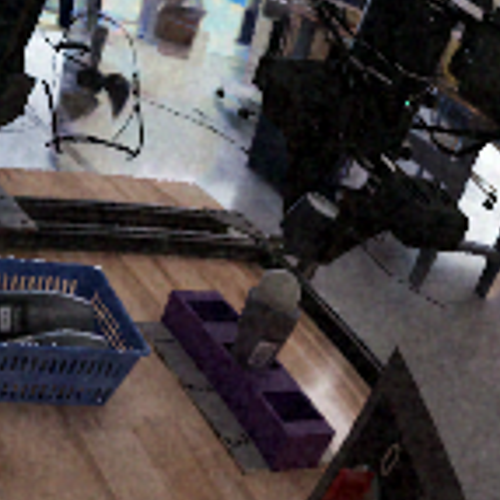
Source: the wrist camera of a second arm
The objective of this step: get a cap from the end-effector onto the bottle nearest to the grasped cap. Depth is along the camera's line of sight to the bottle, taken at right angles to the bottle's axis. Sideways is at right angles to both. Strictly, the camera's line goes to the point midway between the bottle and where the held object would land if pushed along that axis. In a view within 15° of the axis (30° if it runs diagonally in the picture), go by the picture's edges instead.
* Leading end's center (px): (306,239)
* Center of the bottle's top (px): (287,272)

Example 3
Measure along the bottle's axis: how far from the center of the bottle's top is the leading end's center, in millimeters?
Unclear from this far: probably 0 to 59 mm. A closer look would help.
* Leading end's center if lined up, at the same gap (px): (301,237)
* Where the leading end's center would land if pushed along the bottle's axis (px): (291,275)
